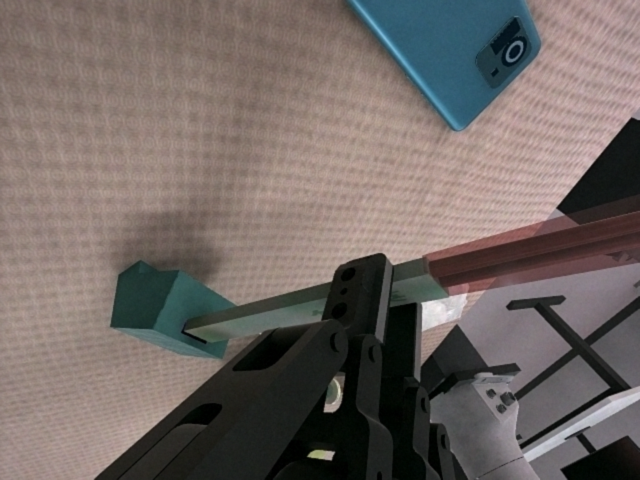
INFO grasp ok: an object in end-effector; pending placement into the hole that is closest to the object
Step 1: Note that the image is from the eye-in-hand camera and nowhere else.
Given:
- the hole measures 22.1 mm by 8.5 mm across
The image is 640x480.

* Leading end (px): [199, 331]
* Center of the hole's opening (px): [196, 332]
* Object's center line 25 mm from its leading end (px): [224, 325]
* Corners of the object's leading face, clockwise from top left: [187, 319], [214, 331], [210, 342], [183, 331]
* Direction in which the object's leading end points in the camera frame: [-0.79, 0.28, 0.54]
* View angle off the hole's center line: 41 degrees
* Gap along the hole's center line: 2.5 mm
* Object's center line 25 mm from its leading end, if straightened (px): [227, 332]
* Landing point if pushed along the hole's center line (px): [196, 331]
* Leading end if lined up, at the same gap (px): [199, 332]
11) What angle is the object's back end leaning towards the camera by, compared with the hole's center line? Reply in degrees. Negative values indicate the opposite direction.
8
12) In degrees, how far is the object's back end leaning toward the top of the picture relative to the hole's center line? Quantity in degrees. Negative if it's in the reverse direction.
9
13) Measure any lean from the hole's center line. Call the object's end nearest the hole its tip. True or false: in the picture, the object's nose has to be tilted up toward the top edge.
True
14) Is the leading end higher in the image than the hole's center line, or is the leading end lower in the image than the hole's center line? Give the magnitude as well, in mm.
0.9 mm higher
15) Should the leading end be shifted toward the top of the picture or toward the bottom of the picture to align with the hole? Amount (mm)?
0.9 mm down
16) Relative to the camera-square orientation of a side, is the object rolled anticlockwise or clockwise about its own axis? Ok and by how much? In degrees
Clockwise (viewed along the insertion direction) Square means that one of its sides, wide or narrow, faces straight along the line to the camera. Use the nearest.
31 degrees clockwise
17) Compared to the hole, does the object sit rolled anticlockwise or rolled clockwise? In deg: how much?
1 degree clockwise
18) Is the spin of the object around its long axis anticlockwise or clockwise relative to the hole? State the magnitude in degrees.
1 degree clockwise
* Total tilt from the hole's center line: 12 degrees
